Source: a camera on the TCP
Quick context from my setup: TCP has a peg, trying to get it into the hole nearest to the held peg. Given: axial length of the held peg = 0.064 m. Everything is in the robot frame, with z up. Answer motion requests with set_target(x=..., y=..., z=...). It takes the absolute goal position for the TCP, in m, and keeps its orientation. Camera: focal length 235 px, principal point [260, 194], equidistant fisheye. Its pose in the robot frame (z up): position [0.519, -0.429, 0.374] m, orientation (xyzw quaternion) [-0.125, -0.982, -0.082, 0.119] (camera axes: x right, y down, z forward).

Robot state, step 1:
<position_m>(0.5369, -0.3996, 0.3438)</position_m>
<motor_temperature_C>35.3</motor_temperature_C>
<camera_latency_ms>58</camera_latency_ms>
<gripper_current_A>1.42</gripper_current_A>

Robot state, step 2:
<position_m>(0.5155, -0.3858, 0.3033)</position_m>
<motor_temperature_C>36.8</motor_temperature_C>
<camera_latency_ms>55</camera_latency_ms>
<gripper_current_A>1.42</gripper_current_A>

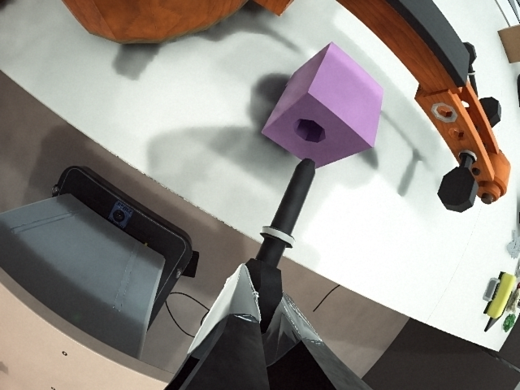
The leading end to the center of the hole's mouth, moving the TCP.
set_target(x=0.5129, y=-0.3969, z=0.3031)
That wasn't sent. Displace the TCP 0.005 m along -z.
set_target(x=0.5155, y=-0.3858, z=0.2983)
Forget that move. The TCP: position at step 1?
(0.5369, -0.3996, 0.3438)
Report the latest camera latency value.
55 ms
